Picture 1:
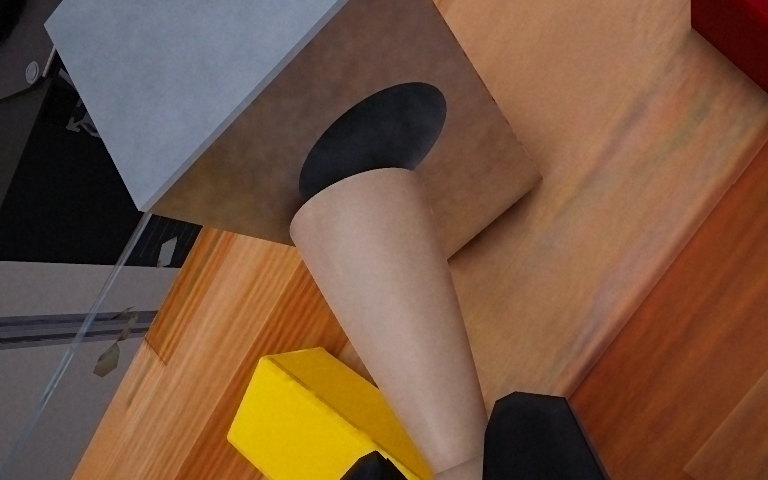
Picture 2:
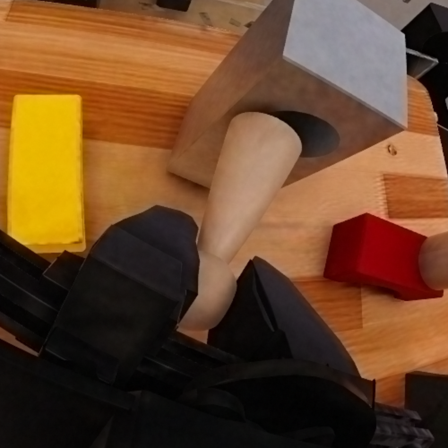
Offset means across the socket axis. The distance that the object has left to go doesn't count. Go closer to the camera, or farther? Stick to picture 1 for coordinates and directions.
Closer.
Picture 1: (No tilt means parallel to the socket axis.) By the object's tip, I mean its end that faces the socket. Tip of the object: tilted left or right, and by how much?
Right by 11°
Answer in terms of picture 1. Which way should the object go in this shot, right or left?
It should go right.
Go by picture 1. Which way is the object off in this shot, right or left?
It's off to the left.
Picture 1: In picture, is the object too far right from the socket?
No
